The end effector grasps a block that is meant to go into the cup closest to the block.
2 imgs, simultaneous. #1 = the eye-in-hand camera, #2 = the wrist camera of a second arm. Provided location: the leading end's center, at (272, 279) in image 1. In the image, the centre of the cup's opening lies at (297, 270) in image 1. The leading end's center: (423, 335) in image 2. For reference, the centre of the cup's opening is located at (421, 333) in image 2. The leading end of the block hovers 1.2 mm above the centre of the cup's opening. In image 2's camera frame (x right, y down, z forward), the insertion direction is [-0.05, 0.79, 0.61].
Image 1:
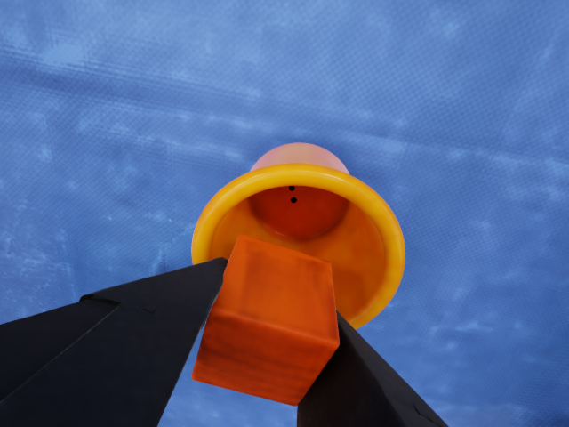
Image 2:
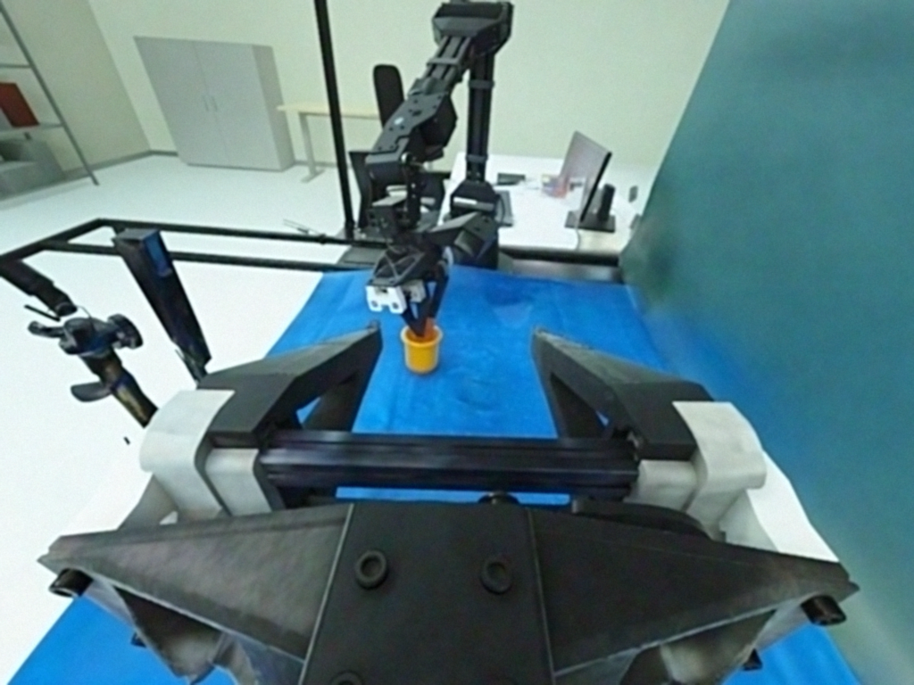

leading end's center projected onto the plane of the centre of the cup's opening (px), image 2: (423, 336)
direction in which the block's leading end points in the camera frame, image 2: [-0.12, 0.79, 0.60]
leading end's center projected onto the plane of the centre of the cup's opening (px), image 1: (273, 276)

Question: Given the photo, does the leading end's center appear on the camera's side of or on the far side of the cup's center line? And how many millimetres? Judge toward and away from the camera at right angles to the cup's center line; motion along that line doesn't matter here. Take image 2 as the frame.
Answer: camera's side, 6.6 mm

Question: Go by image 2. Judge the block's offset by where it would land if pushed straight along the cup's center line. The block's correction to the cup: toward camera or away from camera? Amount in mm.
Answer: Away from camera, 6.6 mm.
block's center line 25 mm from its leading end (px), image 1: (259, 364)
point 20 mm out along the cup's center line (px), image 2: (421, 322)

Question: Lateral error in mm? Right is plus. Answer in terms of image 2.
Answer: 2.9 mm

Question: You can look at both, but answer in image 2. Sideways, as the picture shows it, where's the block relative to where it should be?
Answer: Too far right
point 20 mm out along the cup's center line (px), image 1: (293, 327)
